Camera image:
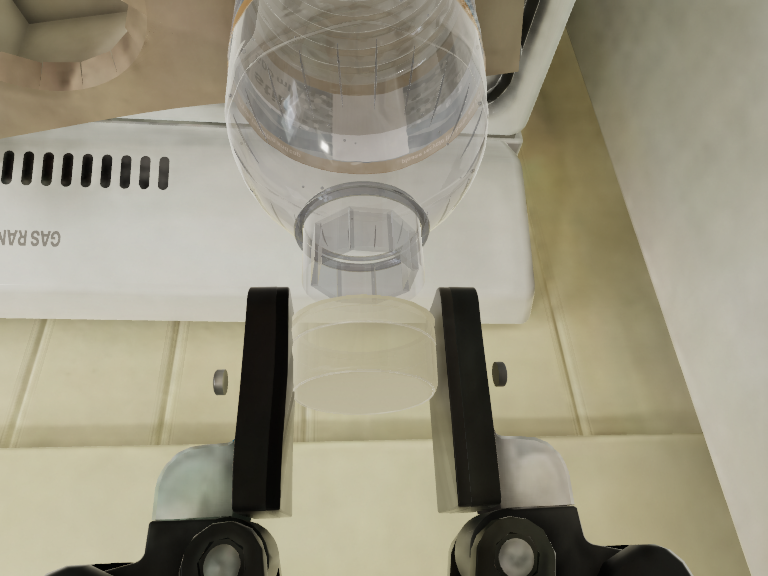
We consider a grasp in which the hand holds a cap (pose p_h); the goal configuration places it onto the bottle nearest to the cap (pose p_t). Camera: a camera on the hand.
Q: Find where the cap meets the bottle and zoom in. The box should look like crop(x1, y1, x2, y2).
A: crop(270, 190, 490, 410)
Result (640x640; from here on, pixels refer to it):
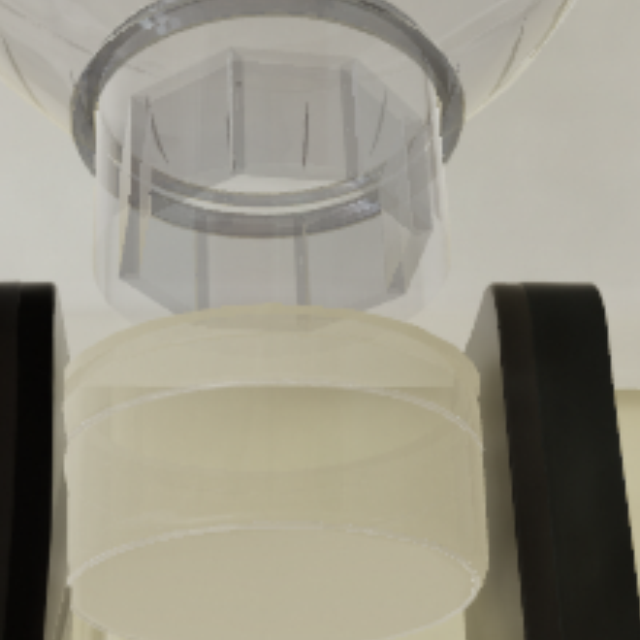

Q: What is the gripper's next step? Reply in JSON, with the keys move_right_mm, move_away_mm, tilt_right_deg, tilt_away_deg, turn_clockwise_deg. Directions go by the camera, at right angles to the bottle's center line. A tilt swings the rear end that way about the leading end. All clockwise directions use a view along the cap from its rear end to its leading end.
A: {"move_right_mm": 0.5, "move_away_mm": 0.7, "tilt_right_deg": 1, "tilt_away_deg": -4, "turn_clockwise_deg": 0}
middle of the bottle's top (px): (272, 254)
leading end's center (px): (269, 400)
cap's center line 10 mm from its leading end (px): (272, 546)
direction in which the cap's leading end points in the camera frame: [-0.03, -0.88, 0.47]
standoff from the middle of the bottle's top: 12 mm
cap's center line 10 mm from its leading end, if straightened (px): (273, 542)
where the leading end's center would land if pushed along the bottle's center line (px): (264, 248)
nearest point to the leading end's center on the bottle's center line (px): (277, 404)
